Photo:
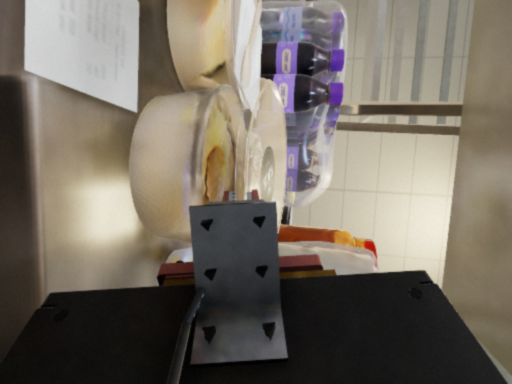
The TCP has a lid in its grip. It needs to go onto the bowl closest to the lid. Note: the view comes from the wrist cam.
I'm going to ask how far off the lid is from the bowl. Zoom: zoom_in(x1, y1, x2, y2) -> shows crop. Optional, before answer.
zoom_in(90, 0, 400, 310)
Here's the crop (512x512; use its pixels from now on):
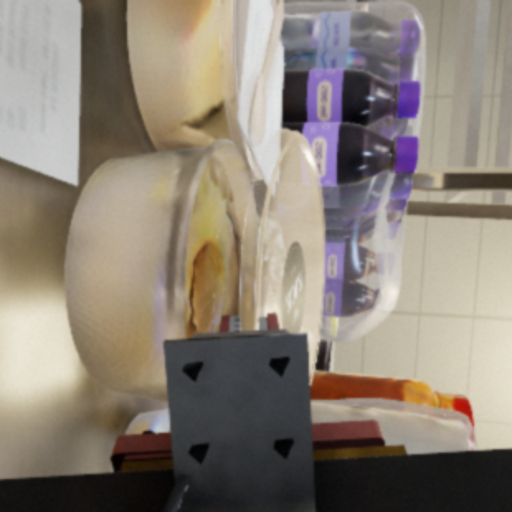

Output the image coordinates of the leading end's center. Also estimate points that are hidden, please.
(288, 284)

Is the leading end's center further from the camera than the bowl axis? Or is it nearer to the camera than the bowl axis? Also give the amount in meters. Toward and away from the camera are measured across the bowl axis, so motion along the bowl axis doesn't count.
Unclear from this view: somewhere between 0.0120 m nearer and 0.0030 m further. I'd look again from closer, or from another side.

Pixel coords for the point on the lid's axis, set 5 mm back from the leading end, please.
(297, 284)

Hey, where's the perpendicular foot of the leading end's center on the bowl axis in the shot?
(290, 284)

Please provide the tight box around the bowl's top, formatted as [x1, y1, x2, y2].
[182, 140, 259, 415]

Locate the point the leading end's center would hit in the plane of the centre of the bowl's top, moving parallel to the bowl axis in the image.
(226, 281)

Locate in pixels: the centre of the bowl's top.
(230, 281)

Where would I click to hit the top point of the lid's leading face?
(294, 135)

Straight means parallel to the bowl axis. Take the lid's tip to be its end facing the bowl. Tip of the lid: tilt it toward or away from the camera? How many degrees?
Toward, 5°

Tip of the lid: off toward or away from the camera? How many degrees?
Away, 5°

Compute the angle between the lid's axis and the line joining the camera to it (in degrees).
76°

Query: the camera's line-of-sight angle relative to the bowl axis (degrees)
75°

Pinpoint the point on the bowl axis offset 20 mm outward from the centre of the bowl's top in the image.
(267, 283)

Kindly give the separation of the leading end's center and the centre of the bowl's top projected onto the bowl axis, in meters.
0.0324 m
